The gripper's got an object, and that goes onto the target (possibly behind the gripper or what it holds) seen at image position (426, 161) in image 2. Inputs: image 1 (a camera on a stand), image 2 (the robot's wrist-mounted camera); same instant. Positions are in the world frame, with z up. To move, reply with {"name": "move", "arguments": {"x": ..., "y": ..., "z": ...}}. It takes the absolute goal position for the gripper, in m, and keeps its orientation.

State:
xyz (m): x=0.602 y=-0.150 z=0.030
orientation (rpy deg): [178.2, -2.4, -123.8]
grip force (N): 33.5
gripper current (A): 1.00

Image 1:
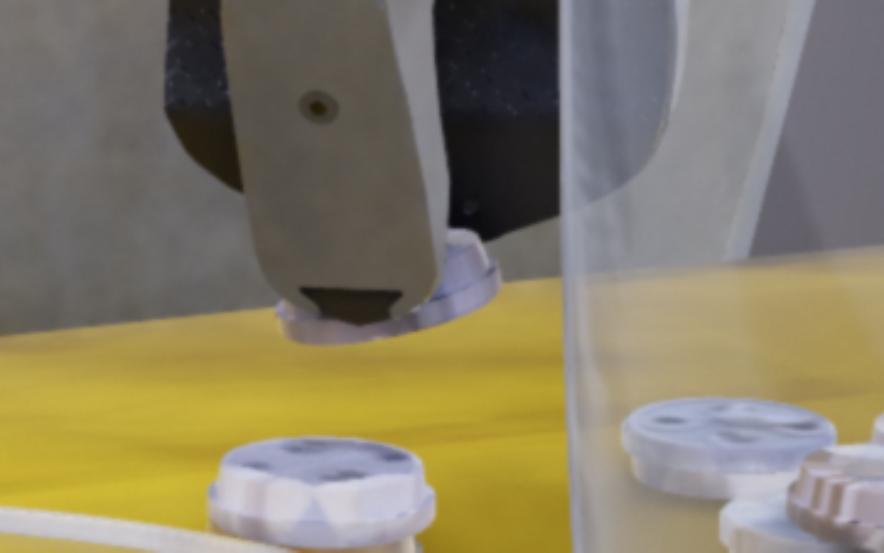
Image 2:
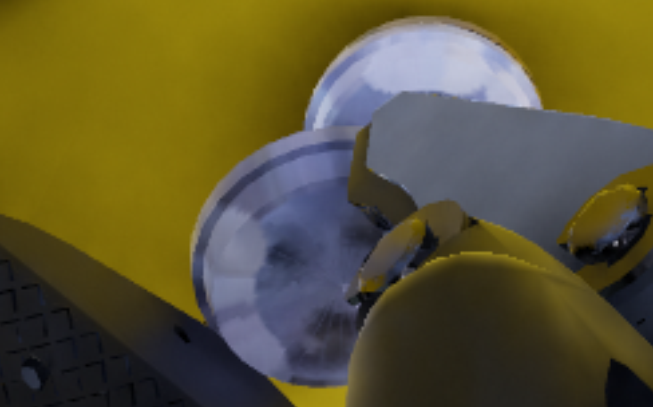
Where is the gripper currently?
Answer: x=0.602 y=-0.150 z=0.030
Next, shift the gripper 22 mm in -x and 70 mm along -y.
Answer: {"name": "move", "arguments": {"x": 0.580, "y": -0.220, "z": 0.030}}
